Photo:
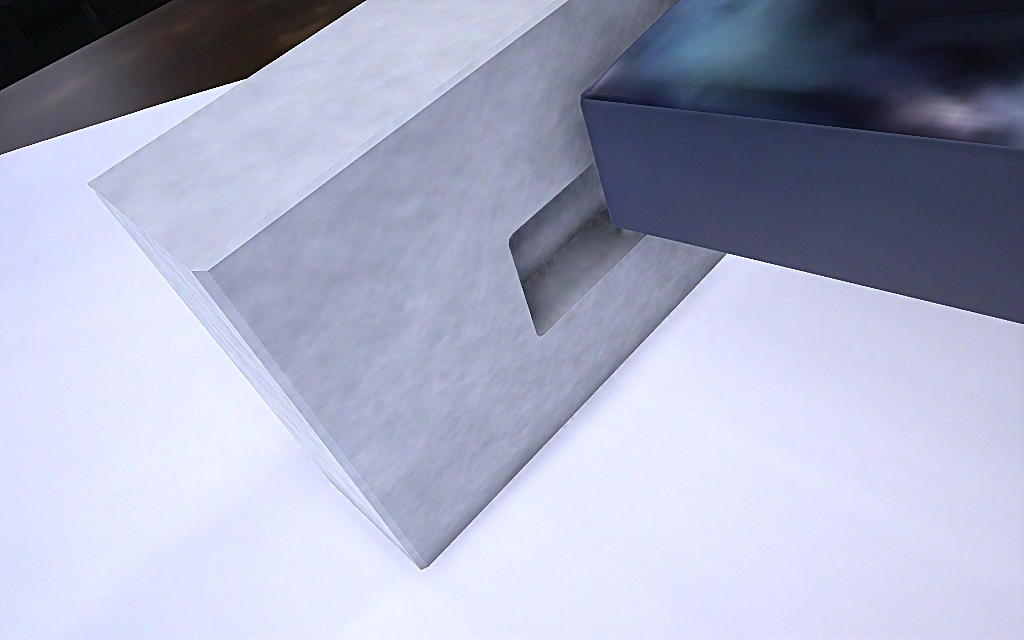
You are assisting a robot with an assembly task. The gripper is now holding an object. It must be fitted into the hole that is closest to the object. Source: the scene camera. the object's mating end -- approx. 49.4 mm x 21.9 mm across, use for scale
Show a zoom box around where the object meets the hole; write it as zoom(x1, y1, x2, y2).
zoom(394, 0, 1024, 630)
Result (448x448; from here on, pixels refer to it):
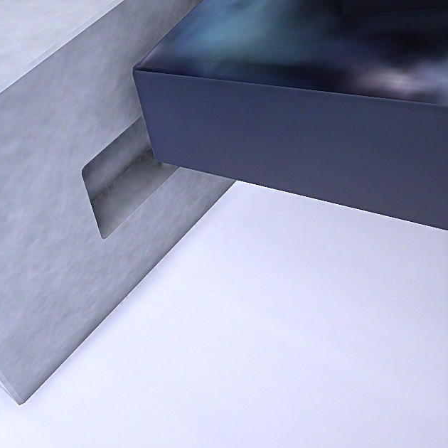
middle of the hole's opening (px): (163, 141)

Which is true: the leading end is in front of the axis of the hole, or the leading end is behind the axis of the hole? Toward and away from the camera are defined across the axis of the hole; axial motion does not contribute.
in front

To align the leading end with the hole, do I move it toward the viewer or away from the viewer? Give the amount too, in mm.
away, 7.0 mm

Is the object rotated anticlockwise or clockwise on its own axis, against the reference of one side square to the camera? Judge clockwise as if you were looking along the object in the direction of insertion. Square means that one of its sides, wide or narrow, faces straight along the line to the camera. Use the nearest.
anticlockwise
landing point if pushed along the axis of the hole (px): (180, 48)
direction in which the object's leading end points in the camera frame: [-0.75, -0.25, 0.61]
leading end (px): (200, 54)
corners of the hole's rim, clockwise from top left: (80, 169), (224, 42), (227, 120), (102, 241)
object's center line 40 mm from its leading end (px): (406, 66)
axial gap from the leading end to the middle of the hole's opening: 5.3 mm

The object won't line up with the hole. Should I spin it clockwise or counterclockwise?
Spin it 2° counterclockwise.

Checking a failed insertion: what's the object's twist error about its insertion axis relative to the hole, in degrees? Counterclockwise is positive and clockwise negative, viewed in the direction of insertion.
-2°

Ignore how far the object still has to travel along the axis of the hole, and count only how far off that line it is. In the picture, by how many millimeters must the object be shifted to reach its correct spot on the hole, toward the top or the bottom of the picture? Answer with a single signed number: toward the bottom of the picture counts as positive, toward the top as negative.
+20.8 mm

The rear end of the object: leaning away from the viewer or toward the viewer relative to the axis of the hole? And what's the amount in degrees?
away, 1°

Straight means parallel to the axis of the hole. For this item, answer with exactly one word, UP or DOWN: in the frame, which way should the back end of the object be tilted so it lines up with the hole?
DOWN
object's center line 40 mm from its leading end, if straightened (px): (390, 108)
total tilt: 10°
